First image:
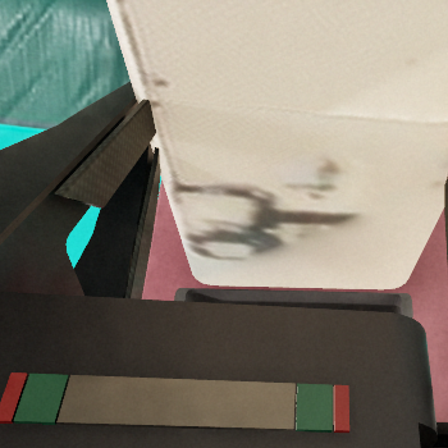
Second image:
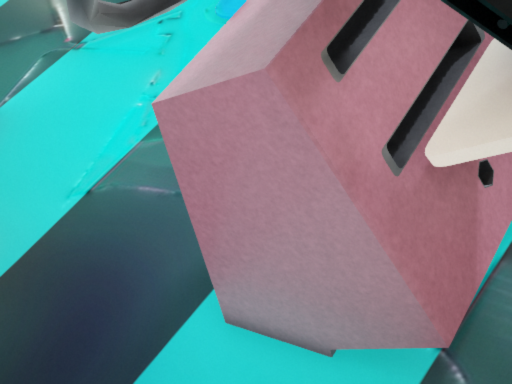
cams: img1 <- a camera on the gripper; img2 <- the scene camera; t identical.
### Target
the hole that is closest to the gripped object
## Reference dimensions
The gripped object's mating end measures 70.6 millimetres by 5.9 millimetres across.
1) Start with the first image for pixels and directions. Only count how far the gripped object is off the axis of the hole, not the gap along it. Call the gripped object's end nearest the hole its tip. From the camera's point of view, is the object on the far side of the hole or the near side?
The far side
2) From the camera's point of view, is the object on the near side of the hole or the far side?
The far side.
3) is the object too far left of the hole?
no
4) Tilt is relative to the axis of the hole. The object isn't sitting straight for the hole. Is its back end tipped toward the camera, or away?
Toward
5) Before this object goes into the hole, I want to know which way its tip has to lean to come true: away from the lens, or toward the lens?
Toward the lens
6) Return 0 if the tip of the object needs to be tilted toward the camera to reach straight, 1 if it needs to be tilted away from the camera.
0
